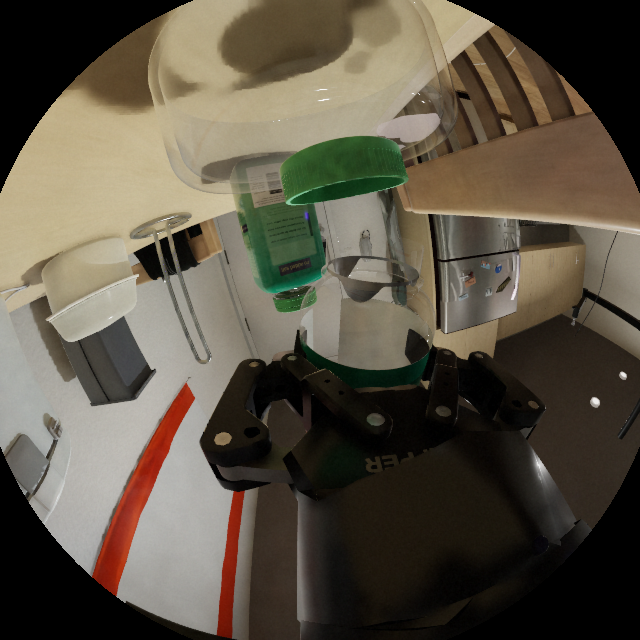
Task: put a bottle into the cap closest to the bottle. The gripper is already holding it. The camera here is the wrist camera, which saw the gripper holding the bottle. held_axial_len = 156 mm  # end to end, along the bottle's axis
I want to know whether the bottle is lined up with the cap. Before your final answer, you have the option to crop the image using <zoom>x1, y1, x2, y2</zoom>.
<zoom>140, 100, 470, 430</zoom>
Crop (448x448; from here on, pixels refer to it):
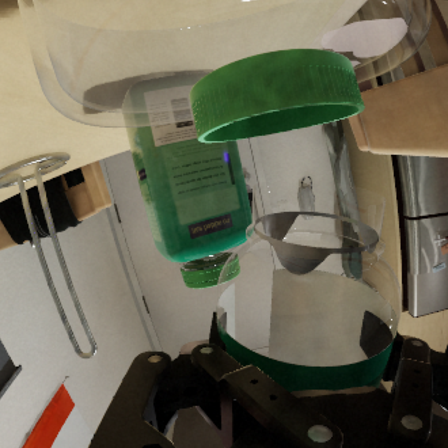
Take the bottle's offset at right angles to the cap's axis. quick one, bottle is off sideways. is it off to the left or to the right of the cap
to the right
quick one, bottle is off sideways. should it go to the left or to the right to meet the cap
to the left
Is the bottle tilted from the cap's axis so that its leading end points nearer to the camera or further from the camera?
nearer
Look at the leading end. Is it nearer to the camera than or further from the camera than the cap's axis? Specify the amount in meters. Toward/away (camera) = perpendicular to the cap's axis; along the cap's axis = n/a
Can't tell exactly from this view: somewhere between 0.0000 m and 0.0150 m further. I'd look again from closer, or from another side.
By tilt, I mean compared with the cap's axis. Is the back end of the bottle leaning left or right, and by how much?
Left, 13°
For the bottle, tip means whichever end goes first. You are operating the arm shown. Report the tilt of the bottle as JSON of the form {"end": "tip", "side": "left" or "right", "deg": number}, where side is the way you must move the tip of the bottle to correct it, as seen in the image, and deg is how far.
{"end": "tip", "side": "left", "deg": 13}
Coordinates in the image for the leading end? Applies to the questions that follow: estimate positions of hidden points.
(319, 189)
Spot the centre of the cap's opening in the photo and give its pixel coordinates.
(280, 122)
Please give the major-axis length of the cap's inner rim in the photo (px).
159 px
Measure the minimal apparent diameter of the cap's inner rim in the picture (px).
22 px
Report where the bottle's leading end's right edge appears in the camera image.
(383, 196)
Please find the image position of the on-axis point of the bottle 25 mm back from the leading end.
(314, 251)
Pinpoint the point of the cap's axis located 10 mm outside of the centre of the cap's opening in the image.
(286, 148)
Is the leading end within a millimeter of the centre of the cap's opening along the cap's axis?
no
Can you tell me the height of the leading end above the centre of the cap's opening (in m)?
0.0271 m
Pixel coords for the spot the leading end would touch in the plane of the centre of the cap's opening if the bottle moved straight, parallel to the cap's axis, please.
(306, 120)
